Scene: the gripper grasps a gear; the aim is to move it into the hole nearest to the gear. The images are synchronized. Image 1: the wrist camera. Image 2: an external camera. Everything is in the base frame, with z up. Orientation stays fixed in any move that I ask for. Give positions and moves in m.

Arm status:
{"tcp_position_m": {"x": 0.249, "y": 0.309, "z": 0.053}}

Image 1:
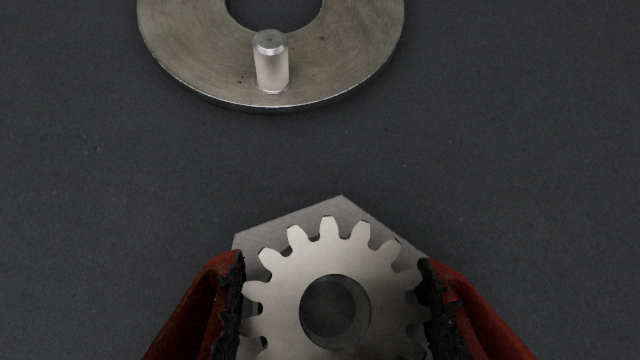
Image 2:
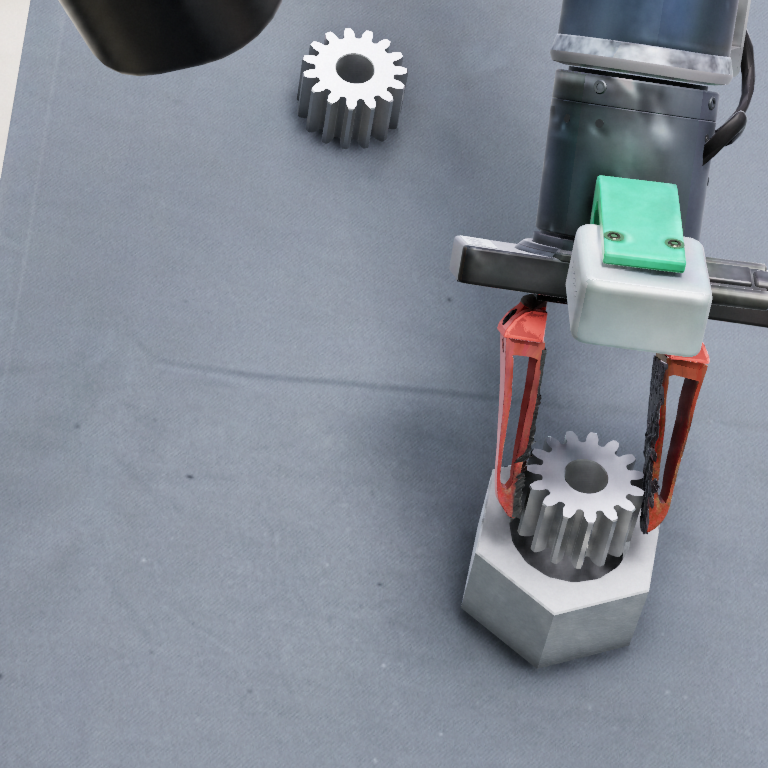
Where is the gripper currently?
{"x": 0.249, "y": 0.309, "z": 0.053}

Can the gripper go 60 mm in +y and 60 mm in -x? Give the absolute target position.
{"x": 0.189, "y": 0.369, "z": 0.053}
